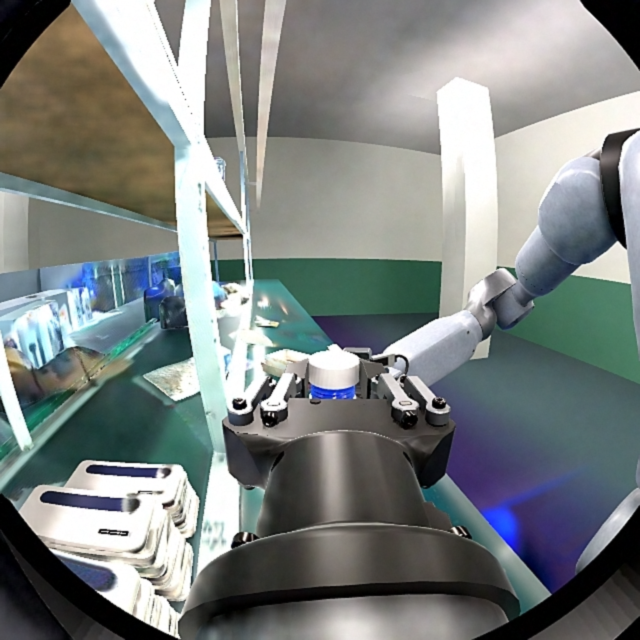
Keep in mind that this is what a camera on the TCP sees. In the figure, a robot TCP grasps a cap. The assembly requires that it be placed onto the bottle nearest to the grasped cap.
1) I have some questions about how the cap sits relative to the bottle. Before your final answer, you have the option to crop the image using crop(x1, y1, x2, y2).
crop(270, 320, 370, 420)
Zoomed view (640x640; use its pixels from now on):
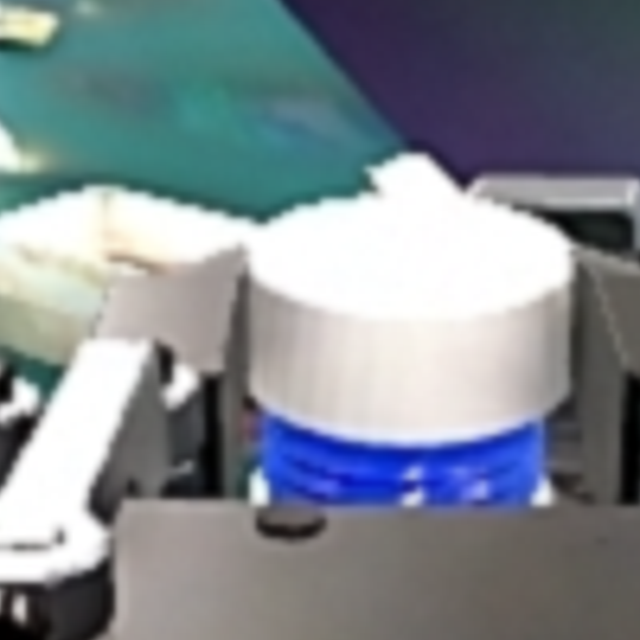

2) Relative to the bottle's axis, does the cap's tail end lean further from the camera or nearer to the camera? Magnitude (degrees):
2 deg nearer

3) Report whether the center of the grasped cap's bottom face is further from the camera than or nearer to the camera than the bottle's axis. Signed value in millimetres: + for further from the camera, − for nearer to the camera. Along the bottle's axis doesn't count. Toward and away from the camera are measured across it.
-1.7
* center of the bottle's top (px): [403, 393]
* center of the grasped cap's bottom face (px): [407, 374]
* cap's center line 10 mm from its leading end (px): [408, 290]
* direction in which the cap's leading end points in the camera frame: [-0.01, 0.97, 0.23]
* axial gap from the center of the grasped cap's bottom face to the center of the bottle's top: 3.0 mm
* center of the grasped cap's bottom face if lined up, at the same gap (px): [404, 368]
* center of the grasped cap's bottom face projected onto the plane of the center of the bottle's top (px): [406, 399]
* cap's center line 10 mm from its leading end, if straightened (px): [408, 289]
